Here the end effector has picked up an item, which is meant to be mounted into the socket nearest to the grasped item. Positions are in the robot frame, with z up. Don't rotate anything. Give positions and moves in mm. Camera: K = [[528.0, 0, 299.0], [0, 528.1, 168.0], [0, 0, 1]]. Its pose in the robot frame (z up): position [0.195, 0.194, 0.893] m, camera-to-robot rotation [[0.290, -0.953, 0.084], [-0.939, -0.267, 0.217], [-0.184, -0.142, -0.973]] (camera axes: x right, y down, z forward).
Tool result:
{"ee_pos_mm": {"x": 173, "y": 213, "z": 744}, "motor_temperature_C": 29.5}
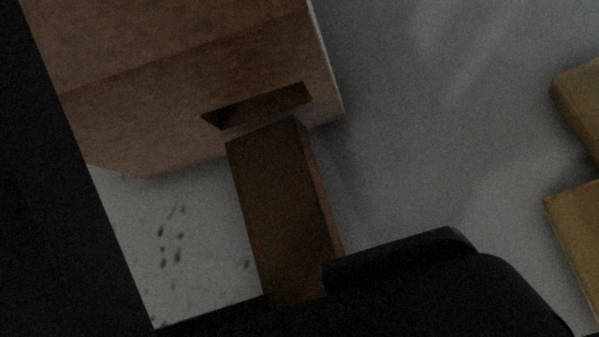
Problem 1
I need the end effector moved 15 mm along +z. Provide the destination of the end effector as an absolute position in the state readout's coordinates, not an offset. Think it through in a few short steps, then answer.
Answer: Now at {"x": 173, "y": 213, "z": 744}
Move by {"x": 0, "y": 0, "z": 15}
x: 173 + 0 = 173
y: 213 + 0 = 213
z: 744 + 15 = 759
Answer: {"x": 173, "y": 213, "z": 759}
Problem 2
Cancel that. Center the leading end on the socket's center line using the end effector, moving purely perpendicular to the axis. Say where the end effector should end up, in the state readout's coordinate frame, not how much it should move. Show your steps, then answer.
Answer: Now at {"x": 173, "y": 213, "z": 744}
Move by {"x": 1, "y": -2, "z": 14}
x: 173 + 1 = 174
y: 213 - 2 = 211
z: 744 + 14 = 758
Answer: {"x": 174, "y": 211, "z": 758}
